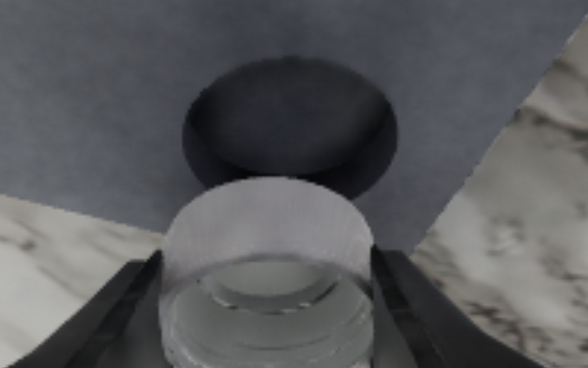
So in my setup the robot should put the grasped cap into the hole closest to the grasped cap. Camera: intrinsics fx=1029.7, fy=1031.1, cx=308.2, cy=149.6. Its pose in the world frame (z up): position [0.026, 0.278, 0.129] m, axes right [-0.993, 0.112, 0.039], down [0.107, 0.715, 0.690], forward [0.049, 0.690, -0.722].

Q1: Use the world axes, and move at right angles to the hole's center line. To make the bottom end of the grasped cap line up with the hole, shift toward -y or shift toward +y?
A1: -y
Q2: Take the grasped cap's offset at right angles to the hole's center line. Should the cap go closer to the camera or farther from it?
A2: Closer
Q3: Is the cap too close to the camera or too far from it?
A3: Too far
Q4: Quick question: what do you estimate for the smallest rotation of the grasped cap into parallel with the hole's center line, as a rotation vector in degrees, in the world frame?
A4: [0, 1, 0]
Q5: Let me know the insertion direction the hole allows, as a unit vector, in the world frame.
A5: [0.00, 0.00, -1.00]
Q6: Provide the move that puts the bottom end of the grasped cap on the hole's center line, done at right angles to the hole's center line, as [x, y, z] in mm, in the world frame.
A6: [-4.5, -7.3, 0.0]
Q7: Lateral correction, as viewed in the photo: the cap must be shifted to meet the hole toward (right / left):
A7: Right
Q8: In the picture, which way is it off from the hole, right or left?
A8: left
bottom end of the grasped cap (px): (268, 246)
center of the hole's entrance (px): (290, 142)
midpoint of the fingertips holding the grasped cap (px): (267, 242)
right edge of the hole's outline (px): (398, 139)
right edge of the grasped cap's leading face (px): (371, 242)
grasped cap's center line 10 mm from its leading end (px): (270, 301)
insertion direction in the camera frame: [-0.04, -0.69, 0.72]
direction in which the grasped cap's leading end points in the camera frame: [-0.05, -0.68, 0.73]
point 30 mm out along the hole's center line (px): (296, 304)
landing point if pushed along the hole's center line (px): (267, 179)
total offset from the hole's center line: 8.6 mm
